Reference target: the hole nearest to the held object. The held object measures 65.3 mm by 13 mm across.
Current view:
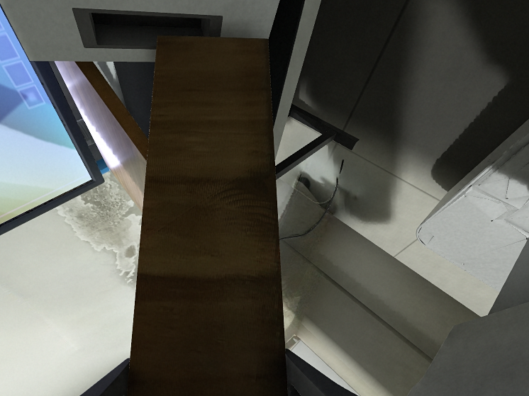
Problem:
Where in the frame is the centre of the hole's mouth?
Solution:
(154, 31)
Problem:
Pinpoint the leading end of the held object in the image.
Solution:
(212, 48)
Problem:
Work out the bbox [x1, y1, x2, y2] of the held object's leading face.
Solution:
[157, 34, 268, 61]
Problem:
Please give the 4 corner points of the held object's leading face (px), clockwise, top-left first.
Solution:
(157, 34), (268, 38), (263, 61), (161, 58)
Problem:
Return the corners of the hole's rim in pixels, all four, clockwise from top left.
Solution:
(88, 12), (210, 18), (207, 47), (97, 45)
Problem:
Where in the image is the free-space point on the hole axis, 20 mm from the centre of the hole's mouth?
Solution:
(159, 54)
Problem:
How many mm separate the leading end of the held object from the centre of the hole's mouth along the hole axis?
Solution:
10.3 mm
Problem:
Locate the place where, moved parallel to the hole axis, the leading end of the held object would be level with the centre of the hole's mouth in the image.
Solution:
(209, 37)
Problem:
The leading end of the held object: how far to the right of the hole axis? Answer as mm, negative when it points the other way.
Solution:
30.4
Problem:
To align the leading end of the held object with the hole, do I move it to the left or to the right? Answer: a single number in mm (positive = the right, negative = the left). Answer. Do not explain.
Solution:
-30.4
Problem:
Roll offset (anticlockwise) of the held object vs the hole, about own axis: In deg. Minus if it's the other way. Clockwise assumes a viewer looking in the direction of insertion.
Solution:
8
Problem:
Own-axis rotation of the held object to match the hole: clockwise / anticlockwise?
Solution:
Clockwise
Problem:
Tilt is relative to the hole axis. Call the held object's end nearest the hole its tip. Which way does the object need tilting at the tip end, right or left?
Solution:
Left
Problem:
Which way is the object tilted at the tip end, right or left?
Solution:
Right
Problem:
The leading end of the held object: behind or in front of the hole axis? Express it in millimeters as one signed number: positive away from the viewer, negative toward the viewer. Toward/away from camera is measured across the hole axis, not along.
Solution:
14.6
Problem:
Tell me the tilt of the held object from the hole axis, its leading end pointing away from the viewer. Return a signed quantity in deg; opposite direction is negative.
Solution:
-1
